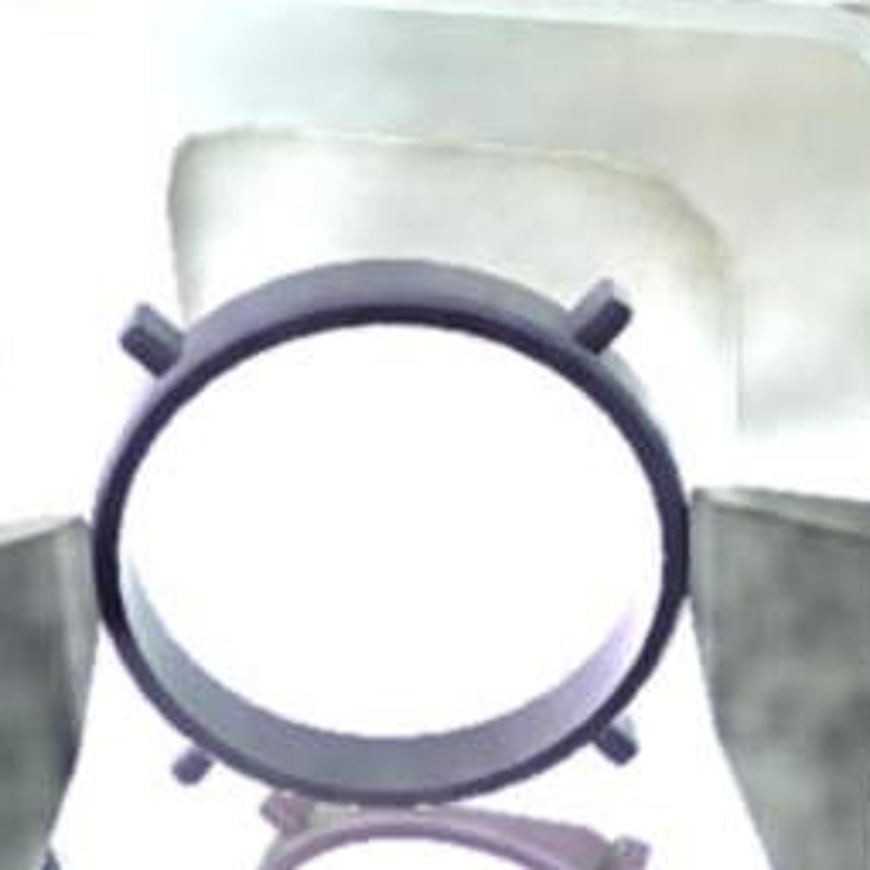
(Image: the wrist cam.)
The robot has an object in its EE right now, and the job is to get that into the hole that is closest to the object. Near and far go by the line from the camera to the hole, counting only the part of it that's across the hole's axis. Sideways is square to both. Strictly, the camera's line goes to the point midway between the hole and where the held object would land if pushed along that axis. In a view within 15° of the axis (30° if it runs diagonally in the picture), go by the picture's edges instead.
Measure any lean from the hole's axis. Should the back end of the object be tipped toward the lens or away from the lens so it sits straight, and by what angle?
Away from the lens, 12.2°

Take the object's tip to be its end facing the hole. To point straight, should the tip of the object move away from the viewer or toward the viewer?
toward

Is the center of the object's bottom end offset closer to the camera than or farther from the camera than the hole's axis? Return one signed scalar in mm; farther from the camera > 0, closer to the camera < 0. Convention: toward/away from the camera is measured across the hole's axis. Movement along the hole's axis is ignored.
0.7

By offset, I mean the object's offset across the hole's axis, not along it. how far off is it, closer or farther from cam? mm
farther, 0.7 mm

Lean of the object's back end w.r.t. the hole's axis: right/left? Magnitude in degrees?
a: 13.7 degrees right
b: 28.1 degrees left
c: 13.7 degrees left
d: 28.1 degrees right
a

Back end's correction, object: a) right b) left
b

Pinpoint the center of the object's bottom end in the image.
[389, 519]

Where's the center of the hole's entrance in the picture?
[435, 420]

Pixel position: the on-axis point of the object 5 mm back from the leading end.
[390, 552]

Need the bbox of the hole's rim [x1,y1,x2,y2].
[119, 111, 744, 707]

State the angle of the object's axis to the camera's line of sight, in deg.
30.5 degrees

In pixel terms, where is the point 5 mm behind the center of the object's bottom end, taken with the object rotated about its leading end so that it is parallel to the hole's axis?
[370, 556]

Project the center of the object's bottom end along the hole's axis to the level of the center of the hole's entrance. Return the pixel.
[437, 429]
